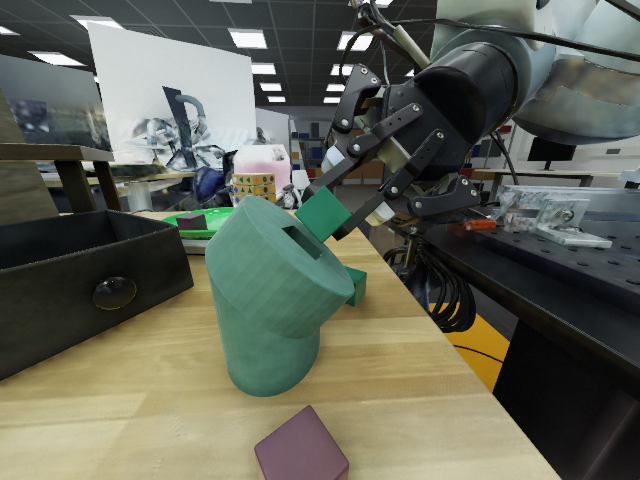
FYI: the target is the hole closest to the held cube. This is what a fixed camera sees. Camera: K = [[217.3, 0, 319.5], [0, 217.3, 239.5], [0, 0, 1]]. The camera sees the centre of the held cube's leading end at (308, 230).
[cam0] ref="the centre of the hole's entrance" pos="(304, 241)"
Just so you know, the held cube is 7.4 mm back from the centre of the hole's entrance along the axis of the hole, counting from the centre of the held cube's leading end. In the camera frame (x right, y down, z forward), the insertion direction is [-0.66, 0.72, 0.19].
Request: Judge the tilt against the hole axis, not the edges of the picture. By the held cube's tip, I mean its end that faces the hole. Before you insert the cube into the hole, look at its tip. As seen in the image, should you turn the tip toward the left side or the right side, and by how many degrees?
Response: The right side, 6 degrees
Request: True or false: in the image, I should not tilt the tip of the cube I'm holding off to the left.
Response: True
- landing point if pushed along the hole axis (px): (301, 238)
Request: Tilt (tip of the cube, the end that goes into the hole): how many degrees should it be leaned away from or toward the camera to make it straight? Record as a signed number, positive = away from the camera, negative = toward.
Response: 11°
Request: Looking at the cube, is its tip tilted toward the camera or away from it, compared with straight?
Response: toward
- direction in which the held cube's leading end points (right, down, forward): [-0.74, 0.67, -0.01]
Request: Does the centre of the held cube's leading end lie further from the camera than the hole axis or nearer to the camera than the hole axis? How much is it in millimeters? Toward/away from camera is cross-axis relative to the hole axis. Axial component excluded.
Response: Unclear from this view: somewhere between 3 mm nearer and 9 mm further. A closer look or another angle would help.
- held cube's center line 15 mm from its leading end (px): (325, 214)
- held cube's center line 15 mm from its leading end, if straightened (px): (323, 212)
